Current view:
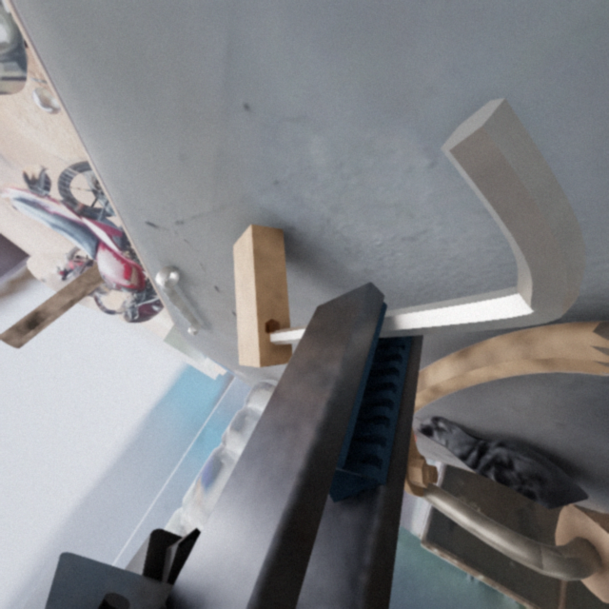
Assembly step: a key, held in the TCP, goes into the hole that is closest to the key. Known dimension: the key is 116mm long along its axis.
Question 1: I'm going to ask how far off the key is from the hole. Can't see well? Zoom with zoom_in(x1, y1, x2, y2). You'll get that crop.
zoom_in(220, 300, 320, 400)
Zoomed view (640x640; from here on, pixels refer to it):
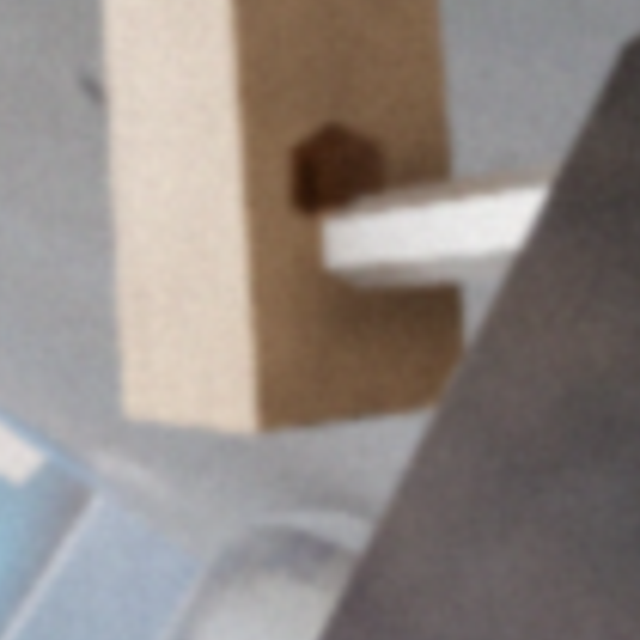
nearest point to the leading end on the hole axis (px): (354, 172)
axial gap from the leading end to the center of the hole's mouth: 3.3 mm
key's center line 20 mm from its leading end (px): (477, 225)
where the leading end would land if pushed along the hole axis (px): (343, 244)
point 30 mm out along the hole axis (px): (518, 140)

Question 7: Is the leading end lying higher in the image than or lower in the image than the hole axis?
lower

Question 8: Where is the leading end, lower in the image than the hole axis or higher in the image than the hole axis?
lower
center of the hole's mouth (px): (337, 176)
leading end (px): (360, 242)
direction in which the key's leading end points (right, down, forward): [-0.50, 0.17, 0.85]
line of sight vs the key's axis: 24.4°
